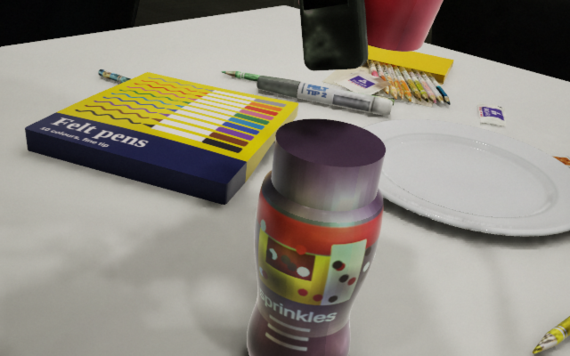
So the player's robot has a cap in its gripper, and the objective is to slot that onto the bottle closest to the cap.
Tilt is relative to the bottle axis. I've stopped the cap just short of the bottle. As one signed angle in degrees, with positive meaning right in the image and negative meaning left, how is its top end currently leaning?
11°

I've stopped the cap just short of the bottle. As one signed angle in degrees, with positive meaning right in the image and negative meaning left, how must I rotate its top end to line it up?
-11°

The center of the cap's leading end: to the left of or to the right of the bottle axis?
Right

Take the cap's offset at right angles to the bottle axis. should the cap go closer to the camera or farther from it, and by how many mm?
closer to the camera, 26.6 mm

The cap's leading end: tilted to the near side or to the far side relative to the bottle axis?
Far side

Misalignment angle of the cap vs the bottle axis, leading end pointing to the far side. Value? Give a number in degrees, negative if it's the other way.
4

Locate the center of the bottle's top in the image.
(330,140)

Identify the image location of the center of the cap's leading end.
(360,20)

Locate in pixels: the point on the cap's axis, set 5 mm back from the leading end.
(365,8)

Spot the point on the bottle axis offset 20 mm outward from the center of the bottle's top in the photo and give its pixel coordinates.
(339,89)

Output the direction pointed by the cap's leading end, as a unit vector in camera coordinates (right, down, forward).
[-0.29, 0.79, 0.54]

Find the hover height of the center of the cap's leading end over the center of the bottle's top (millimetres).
39.7 mm

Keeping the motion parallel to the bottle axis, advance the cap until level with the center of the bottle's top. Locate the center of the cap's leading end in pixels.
(344,116)

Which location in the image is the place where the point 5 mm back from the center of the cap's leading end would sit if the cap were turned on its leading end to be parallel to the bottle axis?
(362,7)

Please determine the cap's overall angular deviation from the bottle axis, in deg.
12 degrees
